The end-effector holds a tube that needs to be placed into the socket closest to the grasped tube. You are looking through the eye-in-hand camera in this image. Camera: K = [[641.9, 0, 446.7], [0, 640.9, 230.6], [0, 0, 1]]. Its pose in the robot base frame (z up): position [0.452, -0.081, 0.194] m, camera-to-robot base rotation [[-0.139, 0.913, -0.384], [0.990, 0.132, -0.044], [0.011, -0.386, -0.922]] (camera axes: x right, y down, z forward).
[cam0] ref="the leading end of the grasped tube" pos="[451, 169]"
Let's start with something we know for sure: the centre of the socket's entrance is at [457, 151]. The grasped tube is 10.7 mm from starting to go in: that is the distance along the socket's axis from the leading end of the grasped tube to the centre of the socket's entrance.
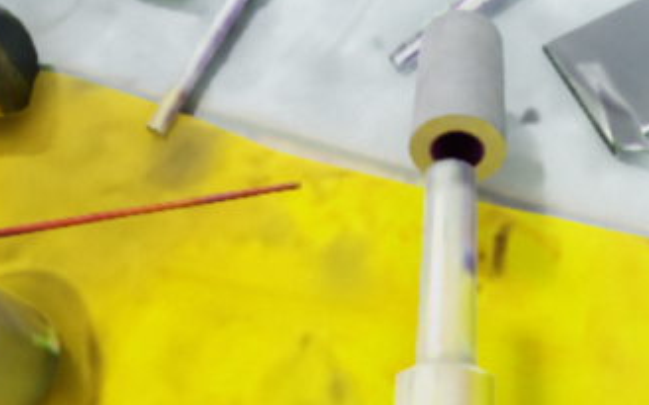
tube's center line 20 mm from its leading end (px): [448, 264]
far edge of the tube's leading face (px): [450, 181]
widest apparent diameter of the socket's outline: 51 px
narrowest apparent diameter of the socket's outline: 38 px
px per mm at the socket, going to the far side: 3.4
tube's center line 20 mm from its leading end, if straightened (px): [447, 248]
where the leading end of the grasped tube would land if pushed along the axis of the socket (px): [453, 133]
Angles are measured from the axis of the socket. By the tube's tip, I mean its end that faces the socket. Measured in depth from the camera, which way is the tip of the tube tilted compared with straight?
Toward the camera
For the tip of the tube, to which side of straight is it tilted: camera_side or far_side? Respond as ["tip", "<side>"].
["tip", "camera_side"]
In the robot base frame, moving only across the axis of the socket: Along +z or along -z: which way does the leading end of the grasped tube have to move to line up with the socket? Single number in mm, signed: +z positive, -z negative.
-4.7
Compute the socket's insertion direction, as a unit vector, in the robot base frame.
[-0.95, -0.09, -0.30]
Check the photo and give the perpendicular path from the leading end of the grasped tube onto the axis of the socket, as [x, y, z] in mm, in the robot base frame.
[1.4, 1.2, -4.7]
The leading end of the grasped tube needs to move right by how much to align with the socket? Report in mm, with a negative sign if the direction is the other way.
1.1
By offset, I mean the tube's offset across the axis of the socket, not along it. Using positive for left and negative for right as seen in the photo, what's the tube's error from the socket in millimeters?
+1.1 mm
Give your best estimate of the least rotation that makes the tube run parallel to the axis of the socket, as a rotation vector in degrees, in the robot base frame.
[2, -17, -1]
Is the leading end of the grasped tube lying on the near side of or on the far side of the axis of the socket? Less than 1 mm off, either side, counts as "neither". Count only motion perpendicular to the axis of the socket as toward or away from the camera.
near side
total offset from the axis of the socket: 5.1 mm
